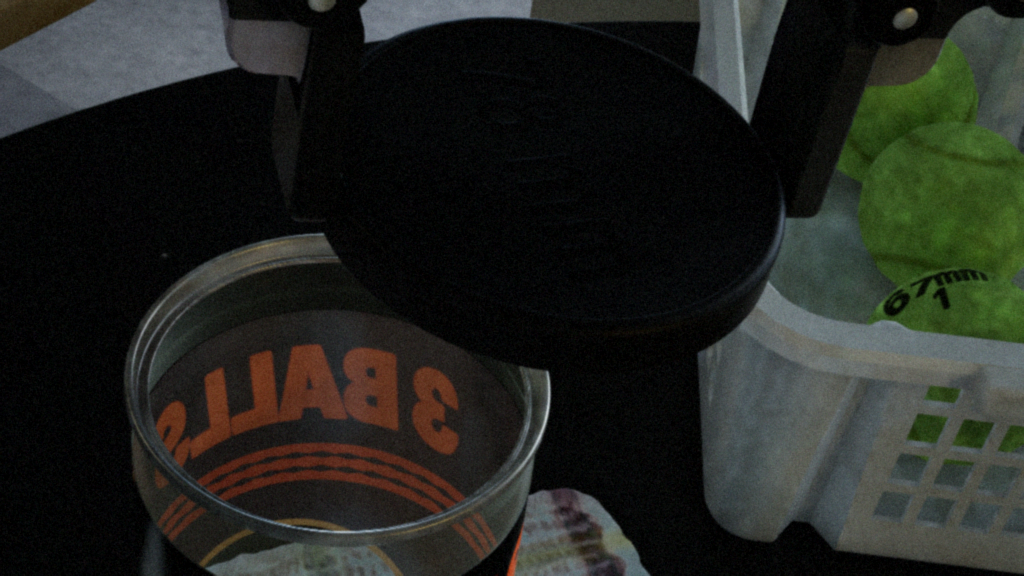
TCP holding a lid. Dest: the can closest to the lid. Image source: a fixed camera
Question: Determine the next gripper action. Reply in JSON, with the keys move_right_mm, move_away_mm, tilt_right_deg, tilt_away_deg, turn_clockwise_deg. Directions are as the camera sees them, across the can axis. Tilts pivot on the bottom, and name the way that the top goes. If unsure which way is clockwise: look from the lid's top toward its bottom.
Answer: {"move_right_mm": -31.2, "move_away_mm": -9.7, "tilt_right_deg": -4, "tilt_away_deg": 1, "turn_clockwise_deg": 0}
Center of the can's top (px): (340, 371)
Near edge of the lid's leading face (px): (532, 370)
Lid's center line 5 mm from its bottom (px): (550, 178)
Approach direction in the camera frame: [-0.12, 0.73, 0.67]
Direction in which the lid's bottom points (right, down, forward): [-0.19, 0.70, 0.68]
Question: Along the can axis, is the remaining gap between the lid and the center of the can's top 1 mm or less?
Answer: No
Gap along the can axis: 36.7 mm
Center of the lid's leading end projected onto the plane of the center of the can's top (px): (518, 355)
